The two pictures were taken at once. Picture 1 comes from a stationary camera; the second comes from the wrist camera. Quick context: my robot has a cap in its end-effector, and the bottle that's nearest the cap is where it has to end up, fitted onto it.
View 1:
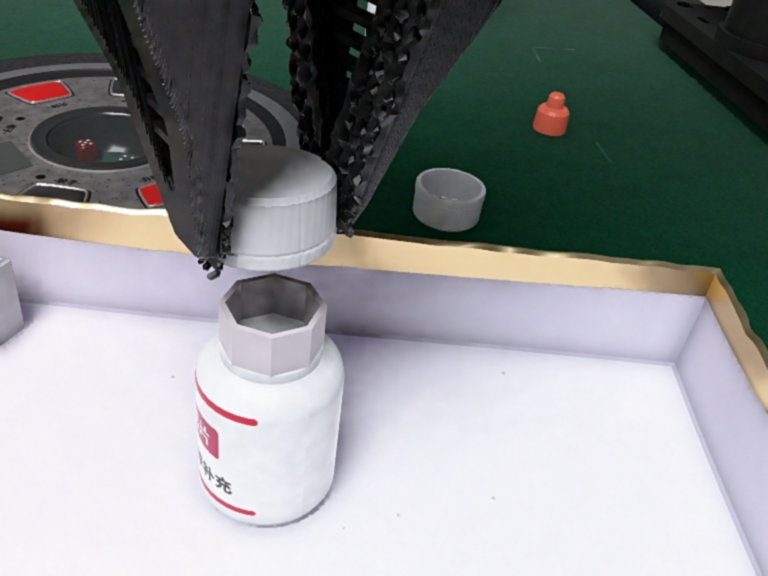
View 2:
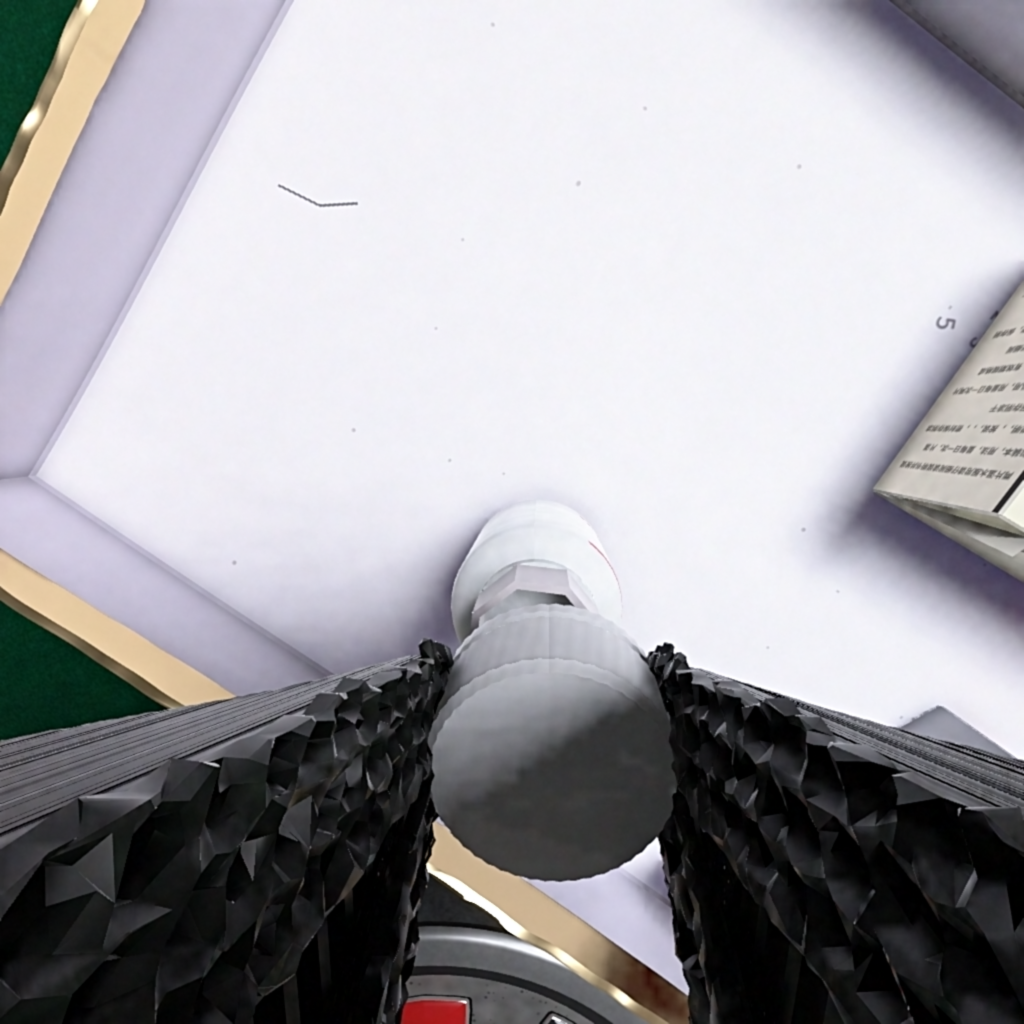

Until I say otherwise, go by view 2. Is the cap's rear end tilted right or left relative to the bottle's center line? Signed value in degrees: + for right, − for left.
-1

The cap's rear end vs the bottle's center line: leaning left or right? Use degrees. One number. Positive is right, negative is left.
-1

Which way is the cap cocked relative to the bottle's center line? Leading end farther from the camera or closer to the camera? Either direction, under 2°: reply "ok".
Closer

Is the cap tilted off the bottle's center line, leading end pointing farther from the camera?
No

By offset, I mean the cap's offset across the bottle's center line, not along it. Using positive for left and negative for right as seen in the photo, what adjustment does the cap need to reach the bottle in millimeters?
+2 mm

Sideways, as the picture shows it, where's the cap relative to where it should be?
Too far right

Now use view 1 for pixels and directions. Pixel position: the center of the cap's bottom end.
[265, 236]

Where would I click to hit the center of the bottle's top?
[273, 303]

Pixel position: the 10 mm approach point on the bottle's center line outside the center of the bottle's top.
[274, 268]

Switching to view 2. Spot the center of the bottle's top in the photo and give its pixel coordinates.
[534, 647]

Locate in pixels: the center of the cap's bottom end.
[550, 702]

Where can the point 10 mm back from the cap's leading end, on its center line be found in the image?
[550, 750]

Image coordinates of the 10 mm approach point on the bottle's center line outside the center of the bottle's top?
[533, 673]

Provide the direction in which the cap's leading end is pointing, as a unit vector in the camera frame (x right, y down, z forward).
[0.07, -0.24, 0.97]

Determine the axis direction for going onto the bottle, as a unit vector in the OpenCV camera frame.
[0.06, -0.16, 0.99]

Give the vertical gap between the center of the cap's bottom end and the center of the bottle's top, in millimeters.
19

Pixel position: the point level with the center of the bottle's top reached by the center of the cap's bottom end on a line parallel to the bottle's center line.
[548, 646]

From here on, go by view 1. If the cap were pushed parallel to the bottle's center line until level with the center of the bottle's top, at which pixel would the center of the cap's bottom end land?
[263, 307]

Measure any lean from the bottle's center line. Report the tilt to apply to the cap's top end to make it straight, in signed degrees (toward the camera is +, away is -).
+4°

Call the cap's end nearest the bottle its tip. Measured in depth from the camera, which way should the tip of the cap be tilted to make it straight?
Away from the camera
